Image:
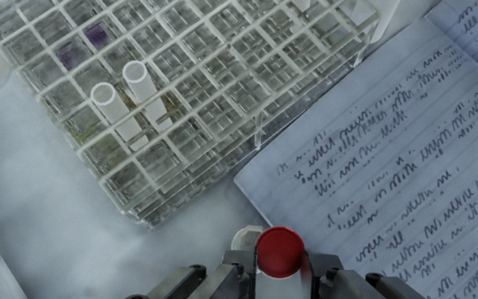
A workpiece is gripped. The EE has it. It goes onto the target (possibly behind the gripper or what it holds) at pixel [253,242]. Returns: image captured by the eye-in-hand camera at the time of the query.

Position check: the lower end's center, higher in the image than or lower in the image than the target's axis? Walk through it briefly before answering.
Lower end at (278, 254), target at (253, 242)
Gap along the axis ≈ 7.2 mm
Pushed straight on, it lands at (277, 255)
Its miss has a component of 13.3 px toward the bottom of the picture
Scale that way ≈ 2.1 px/mm
Offset = 13.3 / 2.1 = 6.3 mm
Final answer: lower
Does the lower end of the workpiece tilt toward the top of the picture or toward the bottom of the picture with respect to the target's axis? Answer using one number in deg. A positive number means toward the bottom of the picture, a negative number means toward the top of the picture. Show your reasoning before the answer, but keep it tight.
Lower end at (278, 254)
10 mm back along its center line: (279, 252)
If it were straight, that would be at (280, 252)
The difference has a component of 0.1 px toward the top of the picture
At about 2.27 px/mm, that's 0.1 / 2.27 = 0.0 mm
Its top leans asin(0.0 / 10) = 0° that way
Final answer: 0
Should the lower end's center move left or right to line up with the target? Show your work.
Lower end at (278, 254), target at (253, 242)
Gap along the axis ≈ 7.2 mm
Pushed straight on, it lands at (277, 255)
Its miss has a component of 23.4 px right
Scale that way ≈ 2.07 px/mm
Offset = 23.4 / 2.07 = 11.3 mm
Final answer: left
